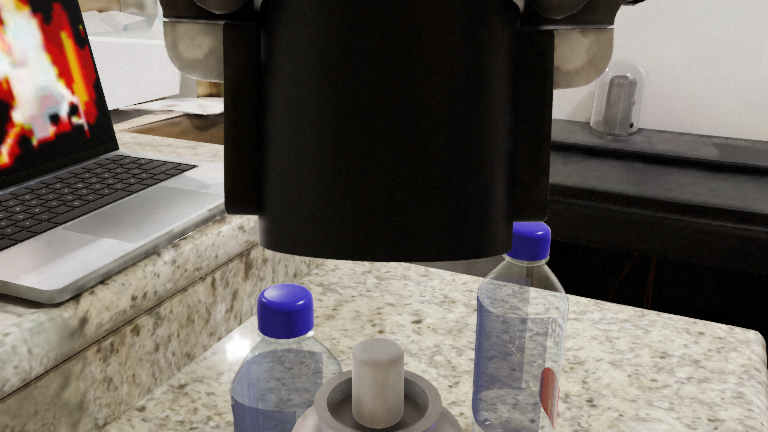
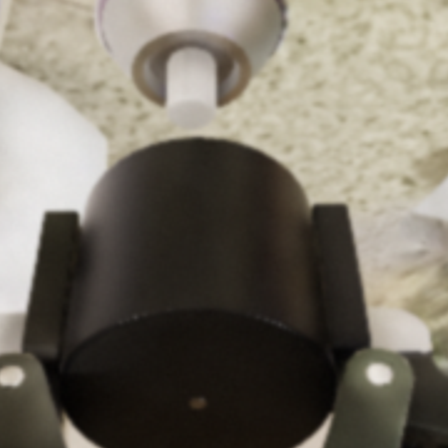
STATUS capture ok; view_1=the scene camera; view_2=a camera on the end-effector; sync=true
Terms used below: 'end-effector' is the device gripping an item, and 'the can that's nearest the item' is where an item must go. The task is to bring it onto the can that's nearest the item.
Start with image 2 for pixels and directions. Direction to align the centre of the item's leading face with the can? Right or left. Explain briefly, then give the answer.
Leading end at (197, 230), can at (191, 116)
Gap along the axis ≈ 28.1 mm
Pushed straight on, it lands at (198, 132)
Its miss has a component of 7.1 px right
Scale that way ≈ 4.16 px/mm
Offset = 7.1 / 4.16 = 1.7 mm
Answer: Left
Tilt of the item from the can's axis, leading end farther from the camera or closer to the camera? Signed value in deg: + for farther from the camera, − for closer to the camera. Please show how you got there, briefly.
If it were straight, the item would be seen about 58° from end-on
It's seen about 42° from end-on
Its tail end leans 58 - 42 = 16° closer to the camera, so its leading end points farther from the camera
Answer: 16
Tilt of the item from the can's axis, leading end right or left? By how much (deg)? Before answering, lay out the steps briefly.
Leading end at (197, 230)
30 mm back along its center line: (197, 332)
If it were straight, that would be at (197, 353)
The difference has a component of 0.3 px right
At about 4.98 px/mm, that's 0.3 / 4.98 = 0.1 mm
Its tail end leans asin(0.1 / 30) = 0° that way
Answer: 0°
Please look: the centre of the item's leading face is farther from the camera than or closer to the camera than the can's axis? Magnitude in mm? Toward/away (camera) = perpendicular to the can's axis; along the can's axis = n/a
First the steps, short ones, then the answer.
Image 2: leading end at (197, 230), can at (191, 116)
Image 1: leading end at (385, 244), can at (377, 348)
Let g be the gap along the axis, d the offset away from image 2's camera, and s the offset to the right in image 2
s ≈ 1.7 mm
In image 2 it looks 25.4 mm out along the axis: 0.76 g + 0.65 d = 25.4
In image 1 it looks 21.0 mm out along the axis: 0.86 g - 0.51 d - 0.03 s = 21.0
Solving: g = 28.1 mm, d = 6.2 mm
Answer: 6.2 mm farther
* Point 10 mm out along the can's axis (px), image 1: (378, 309)
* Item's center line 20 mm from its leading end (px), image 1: (387, 146)
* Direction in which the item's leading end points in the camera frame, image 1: [-0.02, 1.00, 0.09]
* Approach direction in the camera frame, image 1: [-0.01, 0.94, 0.35]
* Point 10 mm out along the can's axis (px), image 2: (190, 149)
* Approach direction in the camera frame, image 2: [0.02, -0.81, 0.59]
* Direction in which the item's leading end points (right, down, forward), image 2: [0.02, -0.62, 0.79]
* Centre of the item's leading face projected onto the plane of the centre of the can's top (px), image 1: (384, 363)
